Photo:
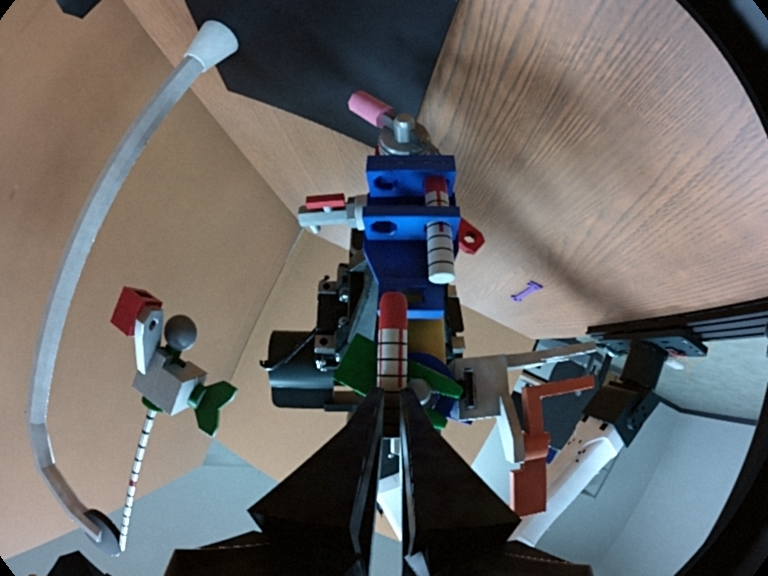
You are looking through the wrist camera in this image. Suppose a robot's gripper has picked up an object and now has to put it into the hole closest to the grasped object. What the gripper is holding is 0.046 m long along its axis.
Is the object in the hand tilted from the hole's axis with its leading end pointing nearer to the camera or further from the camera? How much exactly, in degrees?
nearer, 4.1°
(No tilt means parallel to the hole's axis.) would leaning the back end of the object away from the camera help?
no
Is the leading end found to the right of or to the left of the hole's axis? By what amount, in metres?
right, 0.0037 m
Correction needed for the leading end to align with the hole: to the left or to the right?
left
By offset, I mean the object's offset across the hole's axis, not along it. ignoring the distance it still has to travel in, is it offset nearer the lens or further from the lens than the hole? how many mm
nearer the lens, 4.5 mm
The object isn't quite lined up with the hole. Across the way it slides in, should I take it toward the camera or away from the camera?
away
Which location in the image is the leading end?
(393, 294)
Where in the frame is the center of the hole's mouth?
(384, 228)
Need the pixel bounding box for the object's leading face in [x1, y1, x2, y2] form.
[381, 291, 405, 296]
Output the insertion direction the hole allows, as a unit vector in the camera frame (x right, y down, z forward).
[0.02, -0.95, 0.32]
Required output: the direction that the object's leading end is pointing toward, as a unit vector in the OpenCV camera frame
[0.02, -0.97, 0.26]
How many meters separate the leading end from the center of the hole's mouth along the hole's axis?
0.0272 m
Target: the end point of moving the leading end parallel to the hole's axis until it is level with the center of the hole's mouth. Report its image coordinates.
(394, 222)
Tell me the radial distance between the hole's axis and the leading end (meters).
0.0058 m
